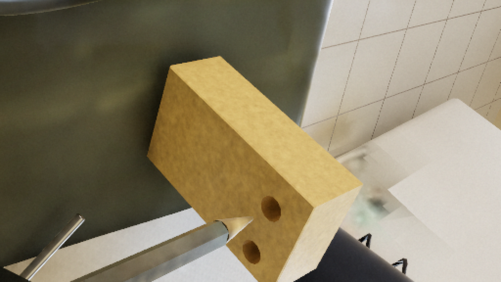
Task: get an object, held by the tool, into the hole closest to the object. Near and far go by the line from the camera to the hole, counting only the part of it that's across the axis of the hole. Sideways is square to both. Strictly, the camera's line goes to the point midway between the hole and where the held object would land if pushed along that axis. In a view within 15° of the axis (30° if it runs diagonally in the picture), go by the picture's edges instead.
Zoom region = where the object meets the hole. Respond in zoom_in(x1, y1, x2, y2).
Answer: zoom_in(200, 122, 360, 282)
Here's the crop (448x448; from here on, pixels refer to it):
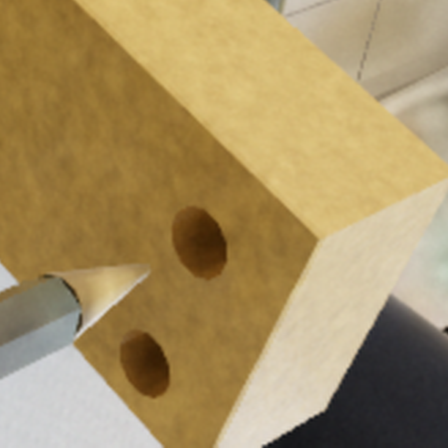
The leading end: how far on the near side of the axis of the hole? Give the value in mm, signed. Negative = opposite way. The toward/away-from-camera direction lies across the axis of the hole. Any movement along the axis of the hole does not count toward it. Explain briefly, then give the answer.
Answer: Leading end at (147, 268), hole at (199, 242)
Gap along the axis ≈ 7.4 mm
Pushed straight in, it lands at (198, 244)
Its miss has a component of 0.7 px to the far side
Scale that way ≈ 6.36 px/mm
Offset = 0.7 / 6.36 = 0.1 mm
Final answer: -0.1
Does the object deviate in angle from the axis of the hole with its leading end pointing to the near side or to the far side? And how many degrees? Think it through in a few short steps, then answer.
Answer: If it were straight, the object would be seen about 51° from end-on
It's seen about 36° from end-on
Its tail end leans 51 - 36 = 15° to the near side, so its leading end points to the far side
Final answer: Far side, 15°
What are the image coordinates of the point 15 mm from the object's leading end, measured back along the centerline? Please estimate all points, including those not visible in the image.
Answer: (59, 309)
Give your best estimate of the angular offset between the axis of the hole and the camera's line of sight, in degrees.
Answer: 49°
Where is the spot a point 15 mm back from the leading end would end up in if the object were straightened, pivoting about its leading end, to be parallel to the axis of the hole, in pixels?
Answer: (32, 319)
